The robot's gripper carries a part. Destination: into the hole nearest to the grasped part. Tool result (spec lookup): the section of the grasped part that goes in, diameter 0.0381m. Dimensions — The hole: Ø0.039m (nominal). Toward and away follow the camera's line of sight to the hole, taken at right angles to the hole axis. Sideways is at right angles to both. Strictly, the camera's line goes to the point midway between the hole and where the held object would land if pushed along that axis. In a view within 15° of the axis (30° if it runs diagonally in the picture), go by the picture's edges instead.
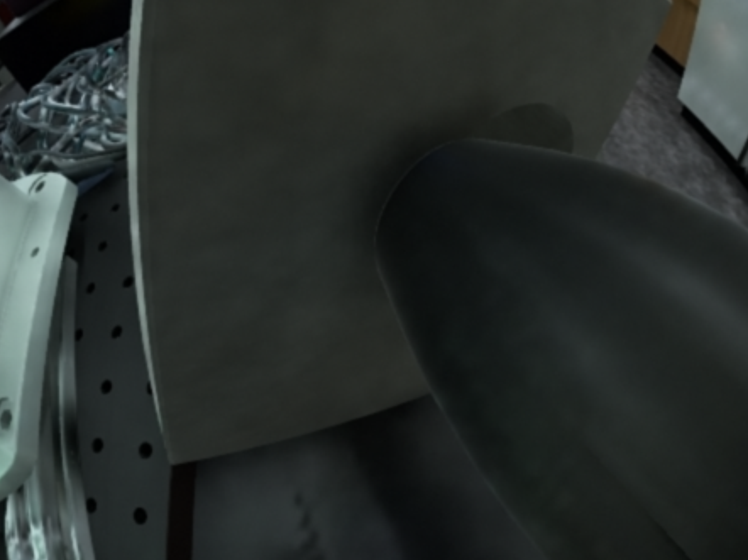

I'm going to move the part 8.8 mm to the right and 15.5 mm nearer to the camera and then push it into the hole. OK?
Not yet. That move goes the wrong way. Tilt the part's tail end 9.8° to the left and 4.7° further from the camera, pivoting on its leading end. Move the part 8.8 mm to the right and 15.5 mm further from the camera. Then push it straight in.
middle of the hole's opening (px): (498, 198)
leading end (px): (440, 214)
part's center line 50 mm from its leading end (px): (722, 460)
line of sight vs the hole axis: 60.4°
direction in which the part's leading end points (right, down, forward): [-0.45, -0.50, 0.74]
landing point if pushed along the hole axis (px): (425, 197)
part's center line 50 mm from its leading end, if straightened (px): (658, 510)
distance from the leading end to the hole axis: 17.9 mm
